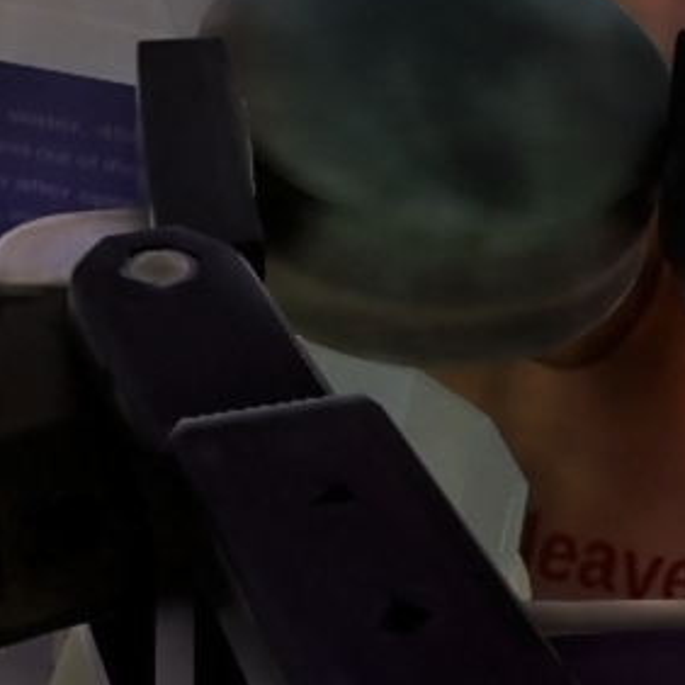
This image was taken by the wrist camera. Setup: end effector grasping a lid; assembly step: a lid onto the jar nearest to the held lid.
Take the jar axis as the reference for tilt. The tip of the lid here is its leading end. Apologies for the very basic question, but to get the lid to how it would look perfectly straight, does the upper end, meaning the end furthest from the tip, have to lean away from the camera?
Yes

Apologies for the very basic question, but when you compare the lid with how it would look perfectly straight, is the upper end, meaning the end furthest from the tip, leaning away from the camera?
No

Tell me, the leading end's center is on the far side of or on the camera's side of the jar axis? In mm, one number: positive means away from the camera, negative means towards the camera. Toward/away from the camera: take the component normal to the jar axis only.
3.4

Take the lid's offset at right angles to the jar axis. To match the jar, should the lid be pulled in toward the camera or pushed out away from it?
Pulled in

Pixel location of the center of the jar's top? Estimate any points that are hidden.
[334, 469]

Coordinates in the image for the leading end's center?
[409, 193]

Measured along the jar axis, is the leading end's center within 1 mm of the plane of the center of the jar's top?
no

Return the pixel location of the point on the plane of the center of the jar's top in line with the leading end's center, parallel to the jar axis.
[361, 451]

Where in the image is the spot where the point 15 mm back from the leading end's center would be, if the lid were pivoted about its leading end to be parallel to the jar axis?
[435, 57]

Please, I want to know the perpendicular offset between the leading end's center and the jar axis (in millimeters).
4.2 mm
